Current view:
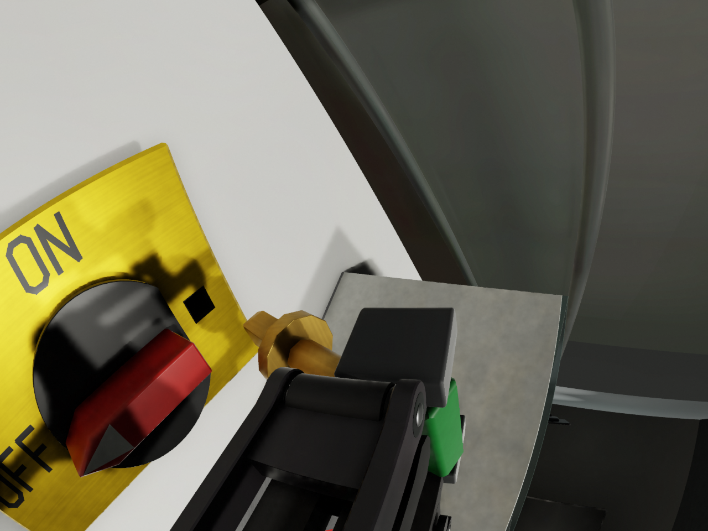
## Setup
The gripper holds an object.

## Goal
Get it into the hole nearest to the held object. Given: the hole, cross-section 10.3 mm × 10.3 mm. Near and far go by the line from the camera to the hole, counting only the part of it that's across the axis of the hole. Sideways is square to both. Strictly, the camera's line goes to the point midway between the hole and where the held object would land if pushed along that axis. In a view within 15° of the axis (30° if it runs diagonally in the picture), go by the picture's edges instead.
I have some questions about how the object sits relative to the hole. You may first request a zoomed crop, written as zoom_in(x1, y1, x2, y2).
zoom_in(140, 200, 330, 390)
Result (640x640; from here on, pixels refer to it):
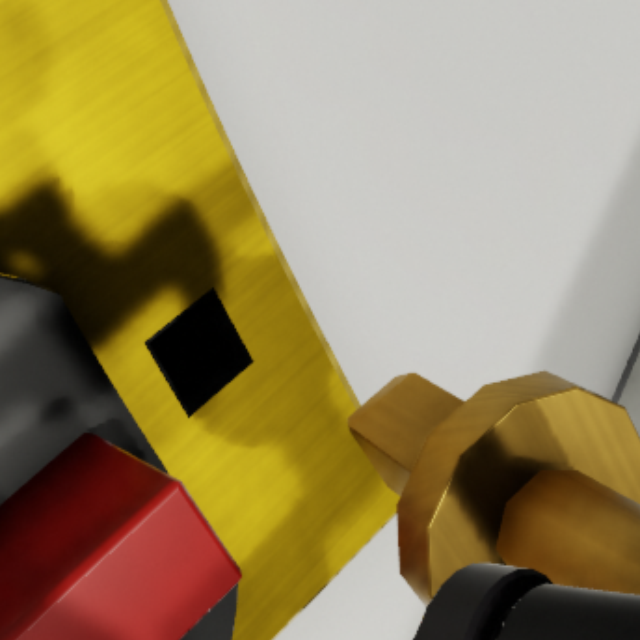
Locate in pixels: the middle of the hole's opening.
(200, 352)
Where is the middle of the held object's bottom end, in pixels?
(386, 420)
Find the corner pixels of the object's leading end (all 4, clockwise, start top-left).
(339, 418), (397, 368), (430, 422), (375, 471)
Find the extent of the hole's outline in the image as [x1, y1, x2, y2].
[149, 293, 248, 411]
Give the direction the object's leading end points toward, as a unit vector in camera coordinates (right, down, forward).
[-0.72, -0.20, 0.67]
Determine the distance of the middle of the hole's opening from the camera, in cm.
14.8 cm
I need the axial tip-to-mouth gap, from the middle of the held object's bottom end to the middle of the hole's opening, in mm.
36.0 mm
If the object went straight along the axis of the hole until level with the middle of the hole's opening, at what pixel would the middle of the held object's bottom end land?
(210, 361)
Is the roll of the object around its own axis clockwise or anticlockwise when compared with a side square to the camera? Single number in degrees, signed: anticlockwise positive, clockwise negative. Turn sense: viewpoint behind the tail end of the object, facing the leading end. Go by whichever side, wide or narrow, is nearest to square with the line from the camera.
-19
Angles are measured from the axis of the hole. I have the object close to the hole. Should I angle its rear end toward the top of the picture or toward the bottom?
Top
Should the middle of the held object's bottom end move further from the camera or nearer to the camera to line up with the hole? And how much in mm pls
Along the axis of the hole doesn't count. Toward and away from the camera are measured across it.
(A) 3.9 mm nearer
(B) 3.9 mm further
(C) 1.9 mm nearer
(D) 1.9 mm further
C
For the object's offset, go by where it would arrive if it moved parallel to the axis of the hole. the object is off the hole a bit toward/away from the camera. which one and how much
away, 1.9 mm
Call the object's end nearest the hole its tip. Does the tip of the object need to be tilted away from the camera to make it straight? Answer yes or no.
no
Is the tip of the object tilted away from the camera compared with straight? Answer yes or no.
yes
